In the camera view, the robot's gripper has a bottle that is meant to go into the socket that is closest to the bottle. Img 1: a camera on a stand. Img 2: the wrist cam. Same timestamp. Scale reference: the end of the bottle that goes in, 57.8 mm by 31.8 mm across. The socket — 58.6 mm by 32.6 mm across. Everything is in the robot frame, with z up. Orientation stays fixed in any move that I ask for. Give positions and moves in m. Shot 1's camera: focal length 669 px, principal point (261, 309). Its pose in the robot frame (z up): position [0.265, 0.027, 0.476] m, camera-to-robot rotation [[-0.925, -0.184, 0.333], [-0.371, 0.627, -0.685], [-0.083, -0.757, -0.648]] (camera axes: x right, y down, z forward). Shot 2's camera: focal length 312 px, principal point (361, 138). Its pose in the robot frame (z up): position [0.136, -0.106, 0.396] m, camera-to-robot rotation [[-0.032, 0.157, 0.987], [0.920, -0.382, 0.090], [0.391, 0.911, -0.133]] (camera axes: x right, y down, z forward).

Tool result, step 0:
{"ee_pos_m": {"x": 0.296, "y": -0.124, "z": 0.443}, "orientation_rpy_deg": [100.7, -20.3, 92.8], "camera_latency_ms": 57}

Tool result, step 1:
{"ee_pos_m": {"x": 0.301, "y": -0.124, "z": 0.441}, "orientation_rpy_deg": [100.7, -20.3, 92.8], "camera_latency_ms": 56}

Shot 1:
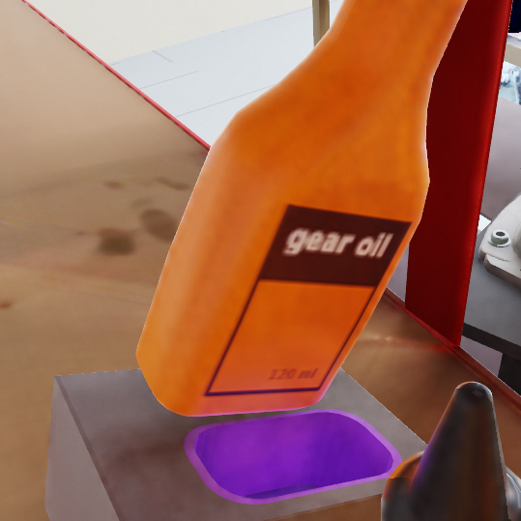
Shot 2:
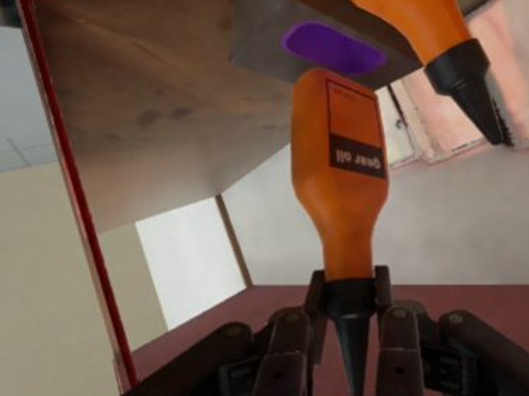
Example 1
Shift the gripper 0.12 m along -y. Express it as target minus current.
{"x": 0.000, "y": -0.120, "z": 0.000}
